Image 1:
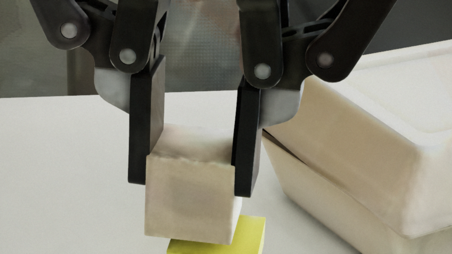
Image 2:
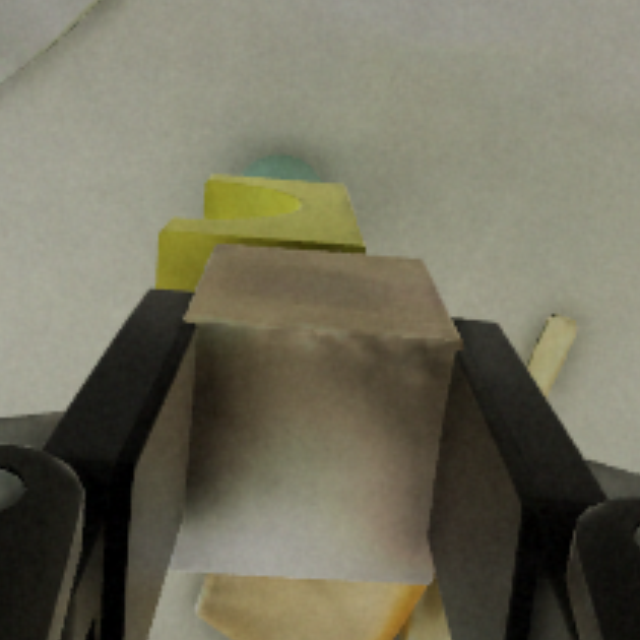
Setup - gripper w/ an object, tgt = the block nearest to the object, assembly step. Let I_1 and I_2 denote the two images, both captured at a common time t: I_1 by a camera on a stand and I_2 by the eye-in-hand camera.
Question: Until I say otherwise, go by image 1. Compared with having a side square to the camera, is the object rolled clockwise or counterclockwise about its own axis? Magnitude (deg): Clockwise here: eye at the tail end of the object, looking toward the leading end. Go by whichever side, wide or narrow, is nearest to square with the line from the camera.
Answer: Clockwise, 8 degrees
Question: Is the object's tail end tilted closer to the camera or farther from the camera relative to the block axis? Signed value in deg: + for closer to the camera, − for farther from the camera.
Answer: -3
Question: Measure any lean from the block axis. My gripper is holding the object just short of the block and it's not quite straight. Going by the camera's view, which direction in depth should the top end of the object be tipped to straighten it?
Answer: Toward the camera
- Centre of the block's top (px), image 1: [217, 233]
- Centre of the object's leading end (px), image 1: [194, 221]
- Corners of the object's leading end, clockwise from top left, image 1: [160, 197], [241, 206], [230, 246], [143, 236]
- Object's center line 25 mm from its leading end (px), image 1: [197, 152]
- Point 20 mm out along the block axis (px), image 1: [220, 180]
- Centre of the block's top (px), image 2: [255, 337]
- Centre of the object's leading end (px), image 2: [311, 348]
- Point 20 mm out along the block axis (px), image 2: [244, 395]
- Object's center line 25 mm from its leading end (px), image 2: [312, 442]
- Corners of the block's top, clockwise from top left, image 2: [157, 229], [367, 244], [349, 441], [146, 428]
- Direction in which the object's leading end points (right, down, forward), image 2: [-0.03, -0.20, 0.98]
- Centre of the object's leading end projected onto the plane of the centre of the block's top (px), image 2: [311, 338]
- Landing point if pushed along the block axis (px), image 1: [193, 231]
